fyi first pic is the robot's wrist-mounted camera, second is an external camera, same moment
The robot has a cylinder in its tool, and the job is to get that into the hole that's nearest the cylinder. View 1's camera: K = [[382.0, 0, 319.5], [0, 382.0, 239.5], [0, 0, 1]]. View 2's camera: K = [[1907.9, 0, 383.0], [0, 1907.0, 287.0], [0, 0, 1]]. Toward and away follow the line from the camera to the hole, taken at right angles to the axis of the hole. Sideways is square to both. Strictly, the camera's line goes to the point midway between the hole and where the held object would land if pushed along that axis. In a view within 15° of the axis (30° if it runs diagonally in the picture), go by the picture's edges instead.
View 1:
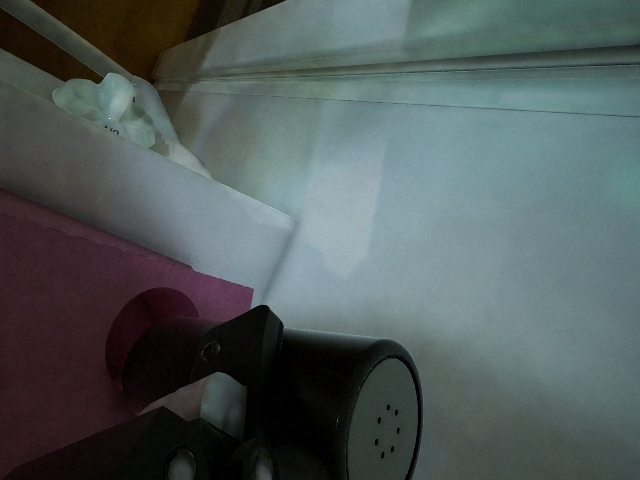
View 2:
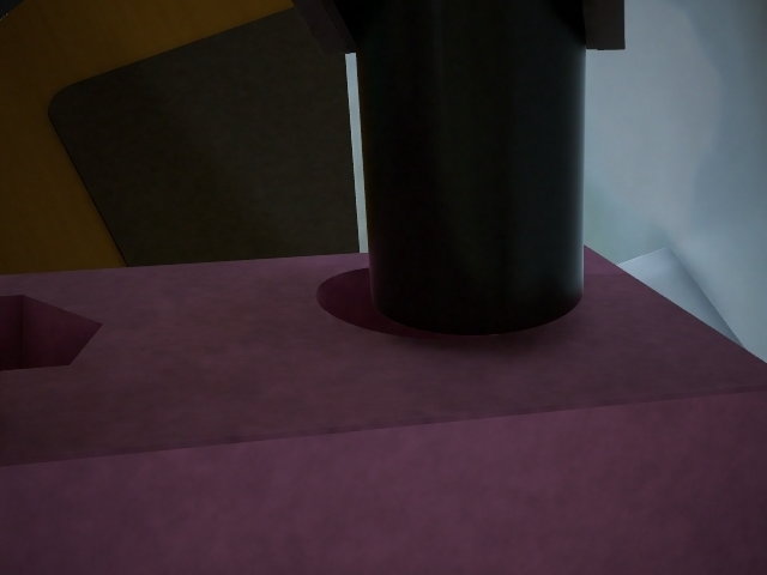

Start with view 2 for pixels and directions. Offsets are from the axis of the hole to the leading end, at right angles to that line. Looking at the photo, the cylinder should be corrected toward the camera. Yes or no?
No
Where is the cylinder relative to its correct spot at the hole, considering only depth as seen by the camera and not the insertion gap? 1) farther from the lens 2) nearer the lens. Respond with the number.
2
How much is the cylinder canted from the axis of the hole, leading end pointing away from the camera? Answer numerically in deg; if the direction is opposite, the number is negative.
+4
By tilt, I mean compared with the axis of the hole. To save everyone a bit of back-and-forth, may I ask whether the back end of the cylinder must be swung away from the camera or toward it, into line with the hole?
Away
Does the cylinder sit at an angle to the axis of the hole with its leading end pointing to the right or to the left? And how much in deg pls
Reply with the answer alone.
Right, 6°
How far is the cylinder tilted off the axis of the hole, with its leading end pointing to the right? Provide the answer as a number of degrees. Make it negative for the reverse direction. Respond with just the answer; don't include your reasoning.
+6
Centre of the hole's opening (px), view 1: [159, 341]
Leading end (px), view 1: [173, 367]
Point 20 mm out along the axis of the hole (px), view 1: [195, 347]
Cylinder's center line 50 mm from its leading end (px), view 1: [265, 394]
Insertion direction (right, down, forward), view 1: [-0.85, 0.03, 0.53]
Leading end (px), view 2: [476, 292]
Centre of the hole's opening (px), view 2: [425, 300]
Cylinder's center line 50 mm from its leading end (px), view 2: [469, 20]
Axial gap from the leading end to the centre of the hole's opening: 4 mm
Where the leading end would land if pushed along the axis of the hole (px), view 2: [475, 314]
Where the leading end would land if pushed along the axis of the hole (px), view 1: [167, 365]
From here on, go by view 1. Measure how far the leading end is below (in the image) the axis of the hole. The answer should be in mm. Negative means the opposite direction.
+8
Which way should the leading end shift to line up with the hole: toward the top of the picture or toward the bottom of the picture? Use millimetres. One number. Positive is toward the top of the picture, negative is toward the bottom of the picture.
+8
